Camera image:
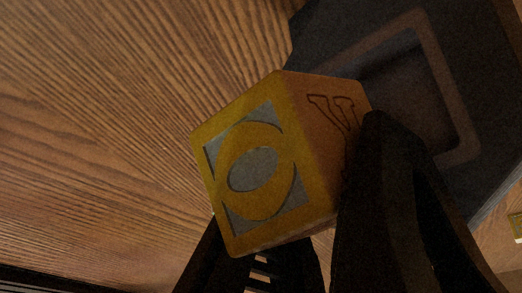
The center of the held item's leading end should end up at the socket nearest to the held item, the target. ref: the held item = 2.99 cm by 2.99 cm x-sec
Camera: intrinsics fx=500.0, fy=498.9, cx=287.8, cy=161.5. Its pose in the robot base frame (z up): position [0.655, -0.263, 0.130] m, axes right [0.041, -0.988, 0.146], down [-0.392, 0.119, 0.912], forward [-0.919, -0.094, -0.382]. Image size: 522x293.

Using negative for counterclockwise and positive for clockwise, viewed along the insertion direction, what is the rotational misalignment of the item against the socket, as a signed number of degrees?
-2.8°
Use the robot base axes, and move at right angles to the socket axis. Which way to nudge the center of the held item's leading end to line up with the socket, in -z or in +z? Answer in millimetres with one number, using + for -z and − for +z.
+11.6
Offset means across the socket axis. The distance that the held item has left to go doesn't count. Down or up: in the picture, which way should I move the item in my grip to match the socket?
up
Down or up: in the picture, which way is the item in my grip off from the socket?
down
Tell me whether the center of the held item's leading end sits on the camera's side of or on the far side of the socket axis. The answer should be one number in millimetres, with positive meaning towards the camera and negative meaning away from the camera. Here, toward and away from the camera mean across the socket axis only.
+0.5
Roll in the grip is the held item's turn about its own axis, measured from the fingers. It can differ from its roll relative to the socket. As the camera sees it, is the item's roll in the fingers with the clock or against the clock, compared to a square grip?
against the clock
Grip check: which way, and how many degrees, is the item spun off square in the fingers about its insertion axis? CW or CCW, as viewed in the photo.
CCW 2.5°
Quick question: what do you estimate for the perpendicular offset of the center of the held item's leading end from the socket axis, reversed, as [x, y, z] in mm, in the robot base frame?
[5.3, -0.7, -11.6]
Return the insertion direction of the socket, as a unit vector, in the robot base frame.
[-0.68, -0.68, -0.27]
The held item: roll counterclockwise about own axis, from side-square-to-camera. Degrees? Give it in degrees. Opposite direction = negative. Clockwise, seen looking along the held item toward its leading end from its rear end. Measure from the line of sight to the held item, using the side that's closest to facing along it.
+19.0
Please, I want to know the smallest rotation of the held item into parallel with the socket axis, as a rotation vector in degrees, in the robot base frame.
[0, 0, -1]
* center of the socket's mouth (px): (380, 111)
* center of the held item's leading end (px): (334, 160)
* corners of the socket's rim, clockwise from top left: (313, 83), (412, 24), (462, 145), (352, 189)
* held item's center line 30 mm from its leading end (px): (253, 168)
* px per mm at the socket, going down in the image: 3.5
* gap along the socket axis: 26.6 mm
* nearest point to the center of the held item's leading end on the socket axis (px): (331, 108)
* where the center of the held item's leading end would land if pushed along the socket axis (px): (383, 155)
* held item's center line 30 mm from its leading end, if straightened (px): (254, 168)
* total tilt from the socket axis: 0.7°
